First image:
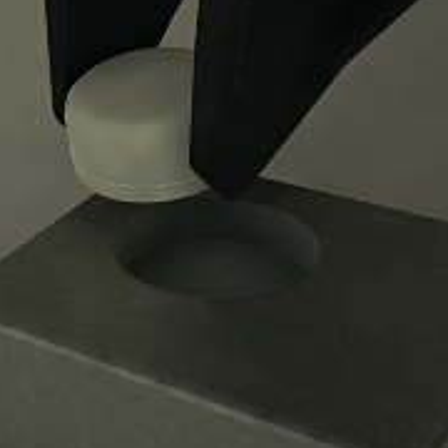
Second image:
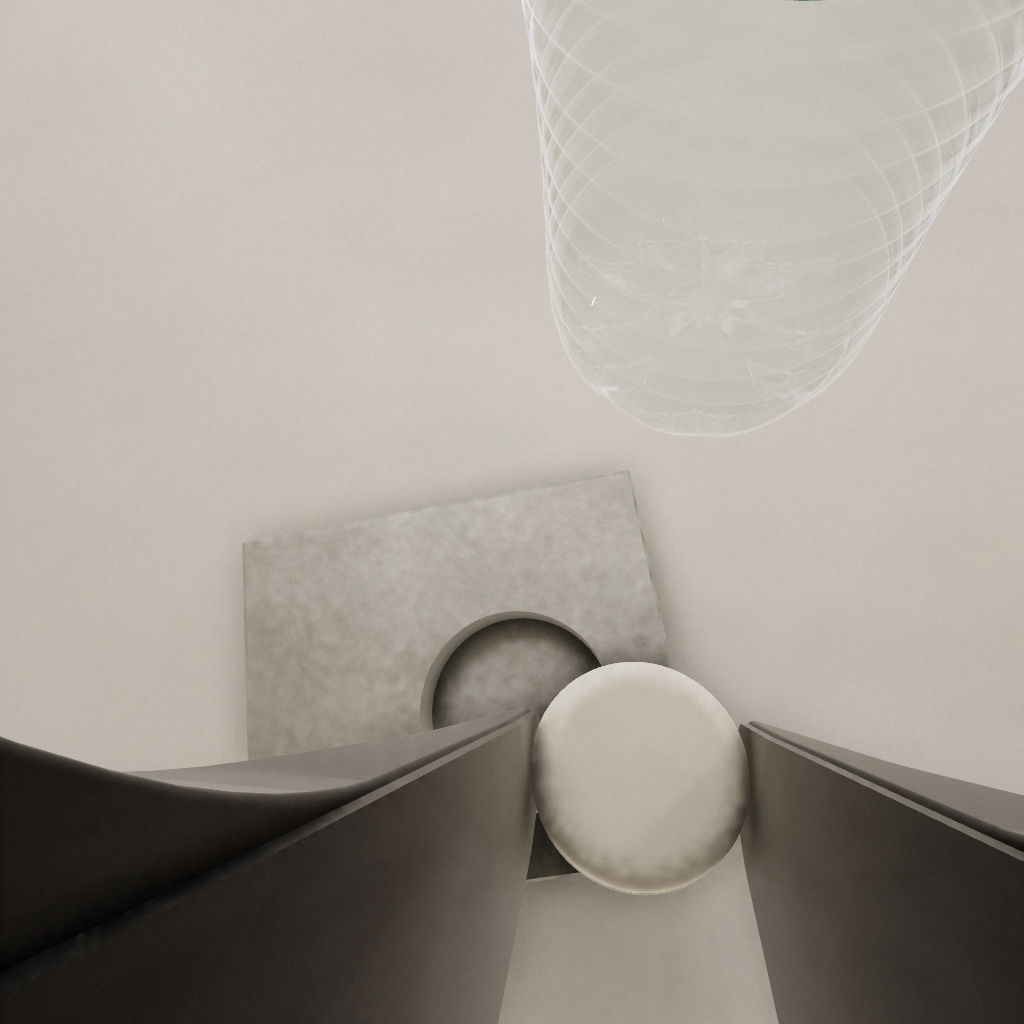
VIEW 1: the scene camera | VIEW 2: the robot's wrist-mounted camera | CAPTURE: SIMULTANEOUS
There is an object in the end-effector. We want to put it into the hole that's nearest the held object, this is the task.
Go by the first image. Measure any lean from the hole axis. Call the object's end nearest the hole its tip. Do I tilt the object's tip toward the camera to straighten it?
Yes.
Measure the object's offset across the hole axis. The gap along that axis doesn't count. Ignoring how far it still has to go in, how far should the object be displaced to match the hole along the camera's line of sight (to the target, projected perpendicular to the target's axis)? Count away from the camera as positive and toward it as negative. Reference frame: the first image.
-18.8 mm
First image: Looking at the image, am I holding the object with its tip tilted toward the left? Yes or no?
No
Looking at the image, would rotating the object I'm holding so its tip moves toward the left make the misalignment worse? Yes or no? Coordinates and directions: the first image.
No
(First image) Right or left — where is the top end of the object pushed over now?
It is pushed over to the left.
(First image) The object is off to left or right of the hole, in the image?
Left
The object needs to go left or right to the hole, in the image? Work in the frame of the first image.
Right
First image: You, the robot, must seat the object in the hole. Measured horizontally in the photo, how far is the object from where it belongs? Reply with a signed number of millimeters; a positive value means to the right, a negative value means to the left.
-7.8 mm
